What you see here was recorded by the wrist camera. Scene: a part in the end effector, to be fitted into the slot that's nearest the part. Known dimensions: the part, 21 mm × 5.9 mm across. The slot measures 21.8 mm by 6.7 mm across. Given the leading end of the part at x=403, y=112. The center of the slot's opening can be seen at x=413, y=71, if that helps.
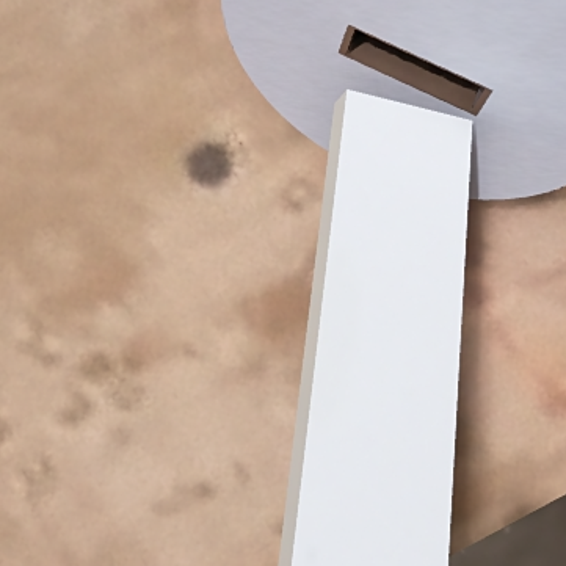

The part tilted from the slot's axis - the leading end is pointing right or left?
left
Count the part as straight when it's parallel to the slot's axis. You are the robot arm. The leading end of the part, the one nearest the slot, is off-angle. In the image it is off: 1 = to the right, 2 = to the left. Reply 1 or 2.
2
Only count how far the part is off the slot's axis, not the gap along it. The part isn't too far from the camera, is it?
Yes, it is.
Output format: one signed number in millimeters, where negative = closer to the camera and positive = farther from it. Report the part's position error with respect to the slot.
4.5
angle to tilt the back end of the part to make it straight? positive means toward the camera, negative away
+11°
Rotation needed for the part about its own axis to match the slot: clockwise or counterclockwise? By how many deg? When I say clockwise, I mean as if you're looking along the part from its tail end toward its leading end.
10 degrees counterclockwise
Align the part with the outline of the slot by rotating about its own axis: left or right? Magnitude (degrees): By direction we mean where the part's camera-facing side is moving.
10 degrees left
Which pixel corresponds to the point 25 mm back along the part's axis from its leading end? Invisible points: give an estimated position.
x=389, y=268
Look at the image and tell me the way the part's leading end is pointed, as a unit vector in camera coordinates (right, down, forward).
[0.11, -0.92, 0.37]
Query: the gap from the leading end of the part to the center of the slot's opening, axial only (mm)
4.7
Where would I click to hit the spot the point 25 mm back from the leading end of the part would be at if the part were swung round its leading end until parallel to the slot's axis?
x=346, y=243
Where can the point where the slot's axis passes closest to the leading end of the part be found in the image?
x=404, y=92
